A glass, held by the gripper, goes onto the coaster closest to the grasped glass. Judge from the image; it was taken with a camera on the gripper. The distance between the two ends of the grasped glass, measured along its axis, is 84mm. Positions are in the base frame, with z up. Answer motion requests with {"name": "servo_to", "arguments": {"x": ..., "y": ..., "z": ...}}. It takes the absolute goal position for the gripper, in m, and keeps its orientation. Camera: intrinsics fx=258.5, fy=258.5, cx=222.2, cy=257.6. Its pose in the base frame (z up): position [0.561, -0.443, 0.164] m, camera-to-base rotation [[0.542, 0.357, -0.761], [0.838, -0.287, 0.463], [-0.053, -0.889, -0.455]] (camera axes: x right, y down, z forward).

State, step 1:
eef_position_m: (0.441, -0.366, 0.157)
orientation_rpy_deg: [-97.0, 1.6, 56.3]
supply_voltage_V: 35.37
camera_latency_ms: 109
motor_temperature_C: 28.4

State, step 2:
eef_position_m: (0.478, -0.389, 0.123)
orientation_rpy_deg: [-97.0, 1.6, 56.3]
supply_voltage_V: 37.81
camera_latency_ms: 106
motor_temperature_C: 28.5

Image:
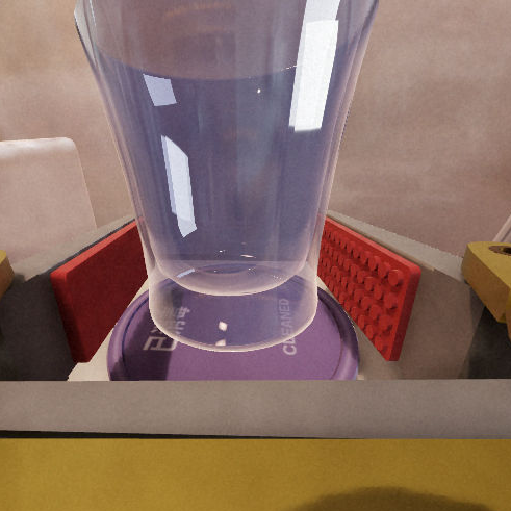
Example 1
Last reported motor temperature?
28.5 C
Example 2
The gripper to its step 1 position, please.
{"name": "servo_to", "arguments": {"x": 0.441, "y": -0.366, "z": 0.157}}
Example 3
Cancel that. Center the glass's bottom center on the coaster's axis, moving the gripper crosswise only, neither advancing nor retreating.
{"name": "servo_to", "arguments": {"x": 0.482, "y": -0.393, "z": 0.123}}
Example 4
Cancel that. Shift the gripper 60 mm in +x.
{"name": "servo_to", "arguments": {"x": 0.538, "y": -0.389, "z": 0.123}}
